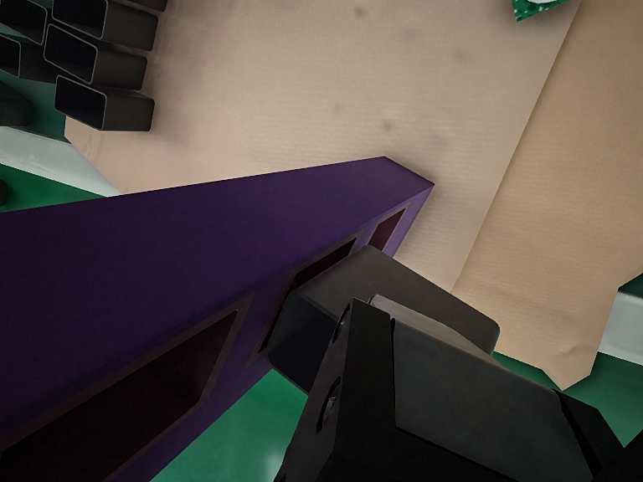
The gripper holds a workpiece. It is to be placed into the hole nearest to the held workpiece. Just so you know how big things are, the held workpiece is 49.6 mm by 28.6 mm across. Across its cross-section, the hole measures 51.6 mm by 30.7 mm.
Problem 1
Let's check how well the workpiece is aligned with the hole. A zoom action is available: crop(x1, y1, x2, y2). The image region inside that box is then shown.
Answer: crop(190, 140, 430, 380)
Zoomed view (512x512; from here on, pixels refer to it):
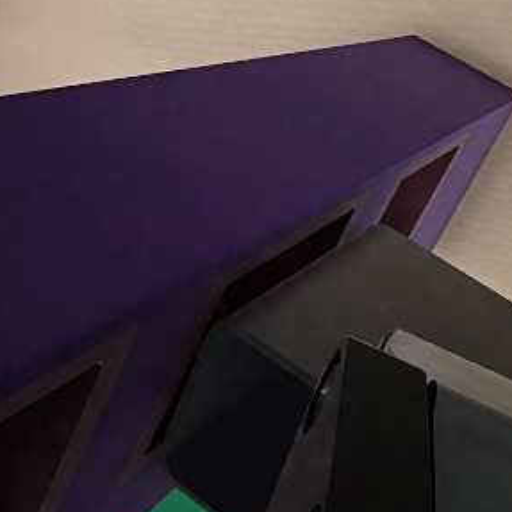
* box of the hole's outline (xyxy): [142, 206, 356, 457]
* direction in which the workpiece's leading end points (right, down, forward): [-0.80, -0.51, 0.31]
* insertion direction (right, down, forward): [-0.82, -0.52, 0.25]
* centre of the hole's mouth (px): (261, 318)
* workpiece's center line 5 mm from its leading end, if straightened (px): (298, 347)
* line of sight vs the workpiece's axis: 75.3°
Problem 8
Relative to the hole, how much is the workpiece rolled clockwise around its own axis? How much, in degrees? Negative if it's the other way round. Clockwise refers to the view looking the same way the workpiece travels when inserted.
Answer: -5.1
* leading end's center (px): (272, 329)
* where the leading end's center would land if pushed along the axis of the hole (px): (254, 317)
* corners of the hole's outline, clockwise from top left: (226, 285), (356, 206), (286, 340), (142, 457)
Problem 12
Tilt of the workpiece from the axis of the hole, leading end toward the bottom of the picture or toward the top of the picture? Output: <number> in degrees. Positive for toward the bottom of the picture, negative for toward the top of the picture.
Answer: -0.6
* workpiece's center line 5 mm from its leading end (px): (298, 347)
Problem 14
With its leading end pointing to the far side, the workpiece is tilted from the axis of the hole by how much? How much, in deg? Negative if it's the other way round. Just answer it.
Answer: 3.6
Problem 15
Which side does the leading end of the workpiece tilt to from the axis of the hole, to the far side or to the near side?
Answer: far side
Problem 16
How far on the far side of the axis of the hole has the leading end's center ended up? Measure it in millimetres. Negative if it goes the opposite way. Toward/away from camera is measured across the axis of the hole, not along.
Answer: -5
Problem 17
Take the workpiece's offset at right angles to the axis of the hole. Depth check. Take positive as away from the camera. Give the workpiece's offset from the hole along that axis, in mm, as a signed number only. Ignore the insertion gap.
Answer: -5
